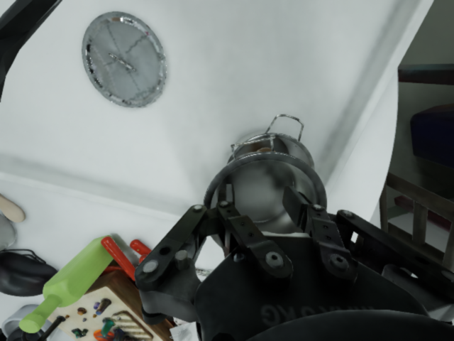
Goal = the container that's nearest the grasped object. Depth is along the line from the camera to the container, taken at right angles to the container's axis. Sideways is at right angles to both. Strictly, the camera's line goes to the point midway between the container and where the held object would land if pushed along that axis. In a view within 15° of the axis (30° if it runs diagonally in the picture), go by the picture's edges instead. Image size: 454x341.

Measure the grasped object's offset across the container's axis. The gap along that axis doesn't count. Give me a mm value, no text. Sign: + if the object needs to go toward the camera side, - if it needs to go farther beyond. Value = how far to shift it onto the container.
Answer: 4.0
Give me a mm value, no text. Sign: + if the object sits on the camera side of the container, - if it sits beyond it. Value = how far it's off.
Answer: -4.0
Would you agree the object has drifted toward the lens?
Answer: No
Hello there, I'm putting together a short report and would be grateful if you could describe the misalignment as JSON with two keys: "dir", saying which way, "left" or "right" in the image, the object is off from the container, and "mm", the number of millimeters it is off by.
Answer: {"dir": "left", "mm": 18.2}
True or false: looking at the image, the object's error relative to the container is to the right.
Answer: False
